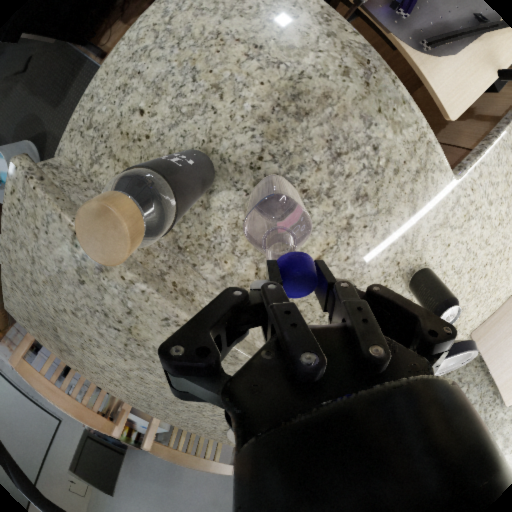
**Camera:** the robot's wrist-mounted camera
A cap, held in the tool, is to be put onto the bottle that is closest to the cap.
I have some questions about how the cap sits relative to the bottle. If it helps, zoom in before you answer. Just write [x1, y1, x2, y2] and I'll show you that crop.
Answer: [240, 220, 340, 320]
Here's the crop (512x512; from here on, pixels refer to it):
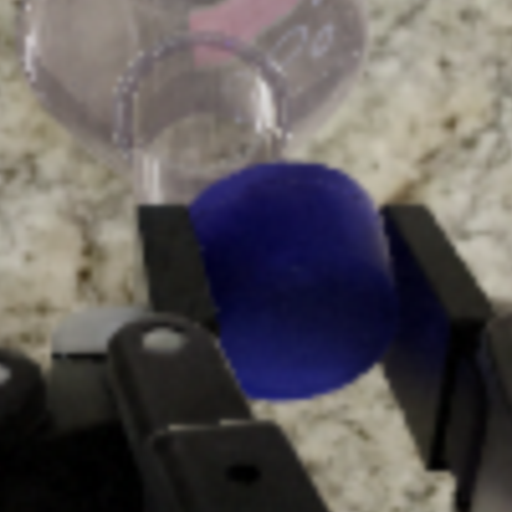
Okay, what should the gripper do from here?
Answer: Tilt the cap's back end 13° toward the viewer, pivoting on its leading end. Move the cap 8.9 mm to the left and 2.0 mm away from the viewer. Then push it straight on.
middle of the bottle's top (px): (208, 173)
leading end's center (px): (277, 239)
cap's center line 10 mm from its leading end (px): (286, 290)
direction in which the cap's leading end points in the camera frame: [-0.01, -0.67, 0.75]
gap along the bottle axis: 25.4 mm
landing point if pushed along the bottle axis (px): (261, 154)
